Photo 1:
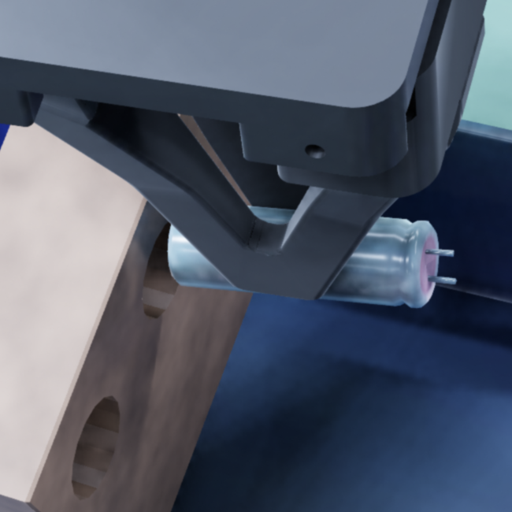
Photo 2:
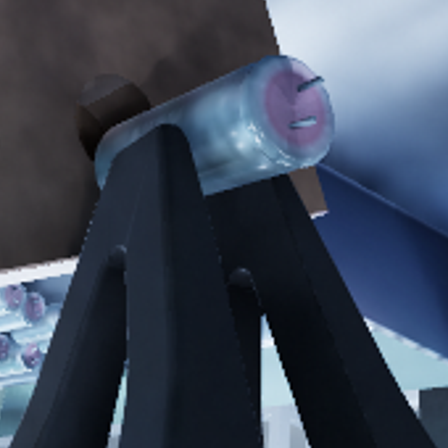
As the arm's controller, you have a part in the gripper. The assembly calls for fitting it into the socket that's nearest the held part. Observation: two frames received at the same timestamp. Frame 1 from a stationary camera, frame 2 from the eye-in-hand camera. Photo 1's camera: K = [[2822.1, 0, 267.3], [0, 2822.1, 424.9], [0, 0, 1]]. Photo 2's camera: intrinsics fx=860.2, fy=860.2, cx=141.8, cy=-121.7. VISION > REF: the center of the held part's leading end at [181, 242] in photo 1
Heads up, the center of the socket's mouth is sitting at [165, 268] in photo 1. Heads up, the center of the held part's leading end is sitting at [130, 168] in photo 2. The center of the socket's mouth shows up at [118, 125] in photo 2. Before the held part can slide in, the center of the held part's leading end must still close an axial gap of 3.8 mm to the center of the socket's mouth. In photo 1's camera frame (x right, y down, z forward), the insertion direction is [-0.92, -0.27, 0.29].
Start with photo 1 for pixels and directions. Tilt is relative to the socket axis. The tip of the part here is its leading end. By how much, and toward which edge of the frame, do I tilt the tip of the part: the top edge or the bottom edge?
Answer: 10.0° toward the top edge

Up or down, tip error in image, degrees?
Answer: Down 10.0°

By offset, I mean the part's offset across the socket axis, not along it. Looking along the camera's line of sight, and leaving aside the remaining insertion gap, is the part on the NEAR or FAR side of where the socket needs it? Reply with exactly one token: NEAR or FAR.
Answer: NEAR
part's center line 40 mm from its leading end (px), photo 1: [425, 264]
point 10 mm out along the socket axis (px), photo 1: [222, 284]
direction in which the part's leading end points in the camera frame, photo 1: [-0.95, -0.10, 0.30]
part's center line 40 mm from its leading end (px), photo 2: [292, 108]
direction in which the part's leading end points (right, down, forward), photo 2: [-0.50, 0.43, 0.75]
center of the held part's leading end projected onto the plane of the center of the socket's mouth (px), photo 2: [115, 174]
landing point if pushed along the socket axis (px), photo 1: [159, 236]
